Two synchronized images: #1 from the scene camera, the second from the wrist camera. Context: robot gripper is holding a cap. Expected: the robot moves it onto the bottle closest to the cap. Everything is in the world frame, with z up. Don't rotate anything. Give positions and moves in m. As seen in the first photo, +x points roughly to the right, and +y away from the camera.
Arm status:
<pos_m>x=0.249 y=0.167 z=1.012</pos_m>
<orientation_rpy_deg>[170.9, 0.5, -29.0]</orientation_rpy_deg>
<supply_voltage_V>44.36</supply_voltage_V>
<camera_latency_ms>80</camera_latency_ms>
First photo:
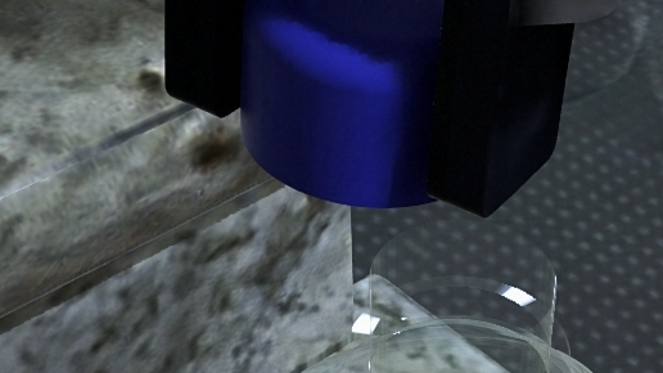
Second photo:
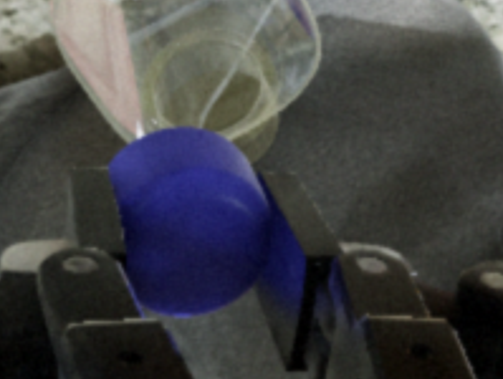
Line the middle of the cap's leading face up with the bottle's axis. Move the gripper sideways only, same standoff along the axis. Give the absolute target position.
x=0.261 y=0.165 z=1.012
